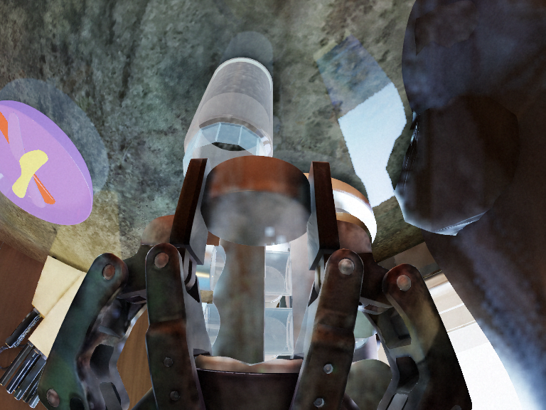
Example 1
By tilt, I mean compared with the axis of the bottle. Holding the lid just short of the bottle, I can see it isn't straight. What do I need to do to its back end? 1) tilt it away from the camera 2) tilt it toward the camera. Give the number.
2
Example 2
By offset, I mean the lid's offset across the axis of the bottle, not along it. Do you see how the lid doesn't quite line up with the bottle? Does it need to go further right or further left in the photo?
It needs to go further left.
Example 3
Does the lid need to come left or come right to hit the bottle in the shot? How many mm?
Left, 14.8 mm
